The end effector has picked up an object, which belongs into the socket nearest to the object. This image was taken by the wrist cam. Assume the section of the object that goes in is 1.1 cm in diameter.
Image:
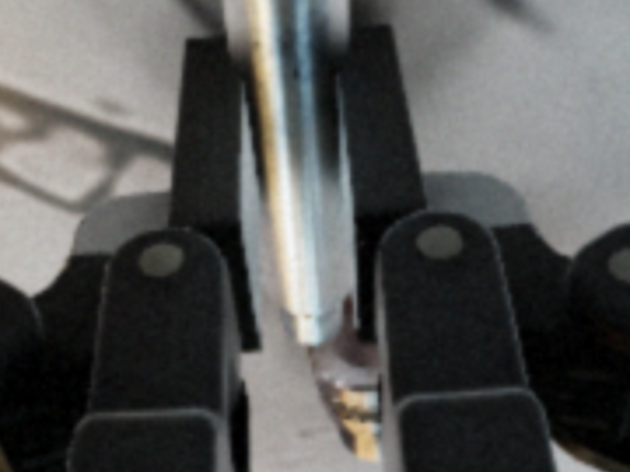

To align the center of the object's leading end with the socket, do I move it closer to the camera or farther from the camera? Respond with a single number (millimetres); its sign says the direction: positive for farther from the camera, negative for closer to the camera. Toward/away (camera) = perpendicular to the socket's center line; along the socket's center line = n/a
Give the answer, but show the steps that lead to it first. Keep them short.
Leading end at (312, 317), socket at (366, 337)
Gap along the axis ≈ 5.5 mm
Pushed straight in, it lands at (316, 333)
Its miss has a component of 14.7 px farther from the camera
Scale that way ≈ 4.68 px/mm
Offset = 14.7 / 4.68 = 3.1 mm
Answer: -3.1

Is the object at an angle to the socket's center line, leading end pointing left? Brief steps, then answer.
Leading end at (312, 317)
50 mm back along its center line: (296, 130)
If it were straight, that would be at (266, 132)
The difference has a component of 29.5 px right
At about 7.19 px/mm, that's 29.5 / 7.19 = 4.1 mm
Its back end leans asin(4.1 / 50) = 5° that way, so its leading end points left
Answer: yes

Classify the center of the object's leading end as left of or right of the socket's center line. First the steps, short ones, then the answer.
Leading end at (312, 317), socket at (366, 337)
Gap along the axis ≈ 5.5 mm
Pushed straight in, it lands at (316, 333)
Its miss has a component of 47.9 px left
Scale that way ≈ 5.49 px/mm
Offset = 47.9 / 5.49 = 8.7 mm
Answer: left

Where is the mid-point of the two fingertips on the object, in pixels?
(294, 100)

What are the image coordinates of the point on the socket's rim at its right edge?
(400, 330)

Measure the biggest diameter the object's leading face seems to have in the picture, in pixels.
62

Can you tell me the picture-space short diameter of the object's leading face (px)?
52

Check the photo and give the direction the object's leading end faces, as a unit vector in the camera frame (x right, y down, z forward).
[0.01, 0.71, 0.71]
